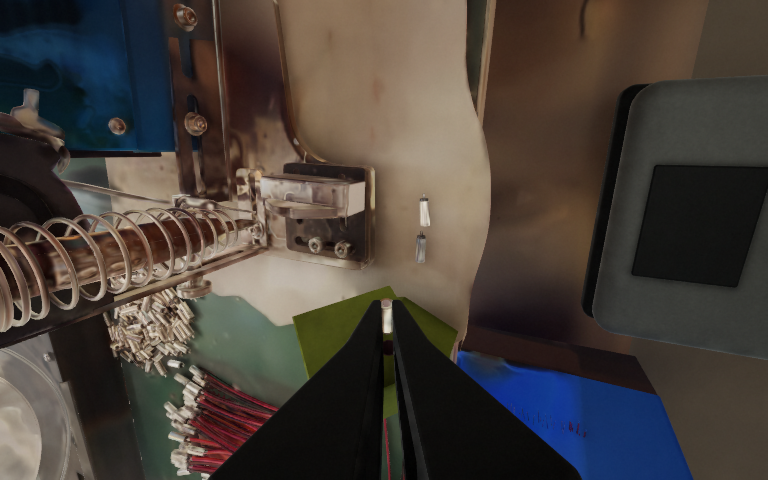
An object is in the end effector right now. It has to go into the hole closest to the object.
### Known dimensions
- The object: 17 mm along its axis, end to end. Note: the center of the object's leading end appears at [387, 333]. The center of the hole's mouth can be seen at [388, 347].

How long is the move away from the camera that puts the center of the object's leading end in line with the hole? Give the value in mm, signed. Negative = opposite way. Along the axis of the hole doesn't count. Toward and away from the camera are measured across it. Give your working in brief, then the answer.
Leading end at [387, 333], hole at [388, 347]
Gap along the axis ≈ 10.8 mm
Pushed straight in, it lands at [388, 351]
Its miss has a component of 4.2 px towards the camera
Scale that way ≈ 2.25 px/mm
Offset = 4.2 / 2.25 = 1.9 mm
So: +1.9
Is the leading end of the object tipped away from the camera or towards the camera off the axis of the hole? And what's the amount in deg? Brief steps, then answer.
If it were straight, the object would be seen about 38° from end-on
It's seen about 35° from end-on
Its back end leans 38 - 35 = 3° towards the camera, so its leading end points away from the camera
So: away, 3 degrees
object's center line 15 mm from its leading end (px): [386, 306]
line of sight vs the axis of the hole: 35 degrees
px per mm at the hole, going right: 2.6
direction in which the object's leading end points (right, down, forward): [0.04, 0.78, 0.63]
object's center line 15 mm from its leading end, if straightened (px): [386, 305]
